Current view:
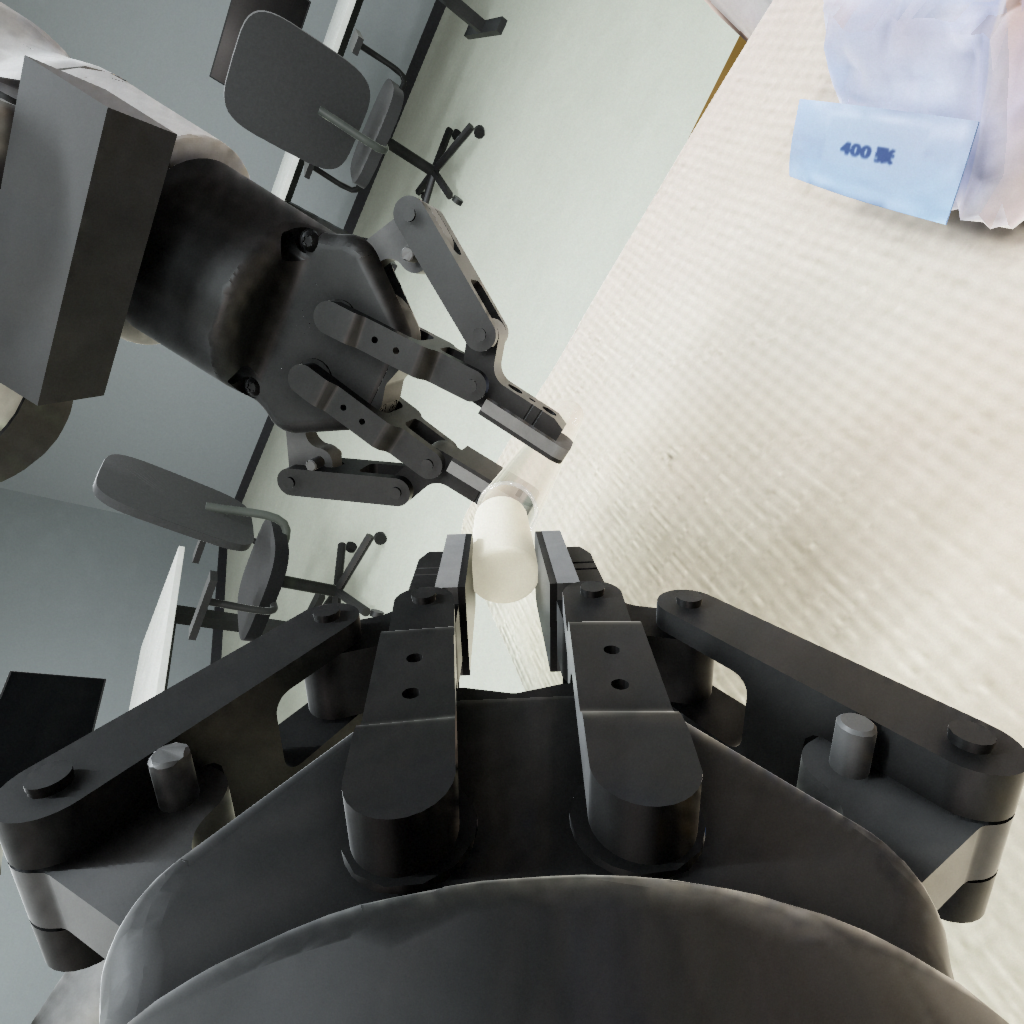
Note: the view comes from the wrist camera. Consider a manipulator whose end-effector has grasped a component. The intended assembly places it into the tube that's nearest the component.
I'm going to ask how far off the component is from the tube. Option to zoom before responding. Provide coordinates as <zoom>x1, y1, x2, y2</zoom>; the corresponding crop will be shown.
<zoom>390, 450, 570, 630</zoom>
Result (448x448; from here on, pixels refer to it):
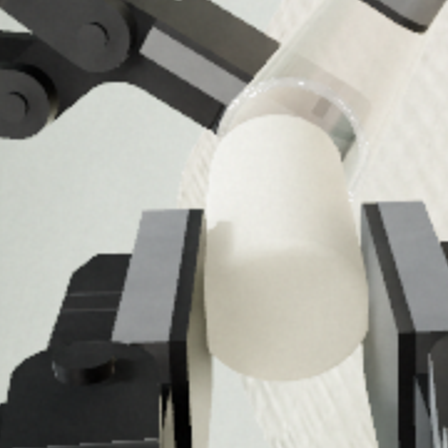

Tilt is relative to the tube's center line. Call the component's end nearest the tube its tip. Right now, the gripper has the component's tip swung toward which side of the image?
Left

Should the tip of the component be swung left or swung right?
It should be swung right.

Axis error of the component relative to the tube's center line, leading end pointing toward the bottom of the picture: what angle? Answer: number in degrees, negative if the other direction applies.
-14

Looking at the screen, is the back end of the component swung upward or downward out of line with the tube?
downward
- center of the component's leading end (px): (276, 167)
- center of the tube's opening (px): (291, 154)
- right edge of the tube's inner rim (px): (359, 158)
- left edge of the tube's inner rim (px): (224, 150)
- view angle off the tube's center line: 22 deg
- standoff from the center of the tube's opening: 7.0 mm
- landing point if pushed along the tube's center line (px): (287, 149)
